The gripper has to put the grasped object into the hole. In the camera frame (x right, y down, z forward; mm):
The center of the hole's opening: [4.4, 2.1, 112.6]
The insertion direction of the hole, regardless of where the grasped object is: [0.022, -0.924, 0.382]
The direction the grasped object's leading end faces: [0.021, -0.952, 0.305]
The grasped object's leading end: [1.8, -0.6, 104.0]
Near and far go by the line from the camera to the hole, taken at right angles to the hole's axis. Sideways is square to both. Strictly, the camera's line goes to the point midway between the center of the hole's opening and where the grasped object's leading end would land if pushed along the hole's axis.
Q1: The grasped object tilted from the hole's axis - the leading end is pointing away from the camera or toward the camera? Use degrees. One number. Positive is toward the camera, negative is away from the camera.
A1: 4.7
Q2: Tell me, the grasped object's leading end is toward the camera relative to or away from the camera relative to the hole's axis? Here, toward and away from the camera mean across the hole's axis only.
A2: toward
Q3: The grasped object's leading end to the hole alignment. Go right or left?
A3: right
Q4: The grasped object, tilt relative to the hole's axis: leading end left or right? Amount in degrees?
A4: right, 0.1°
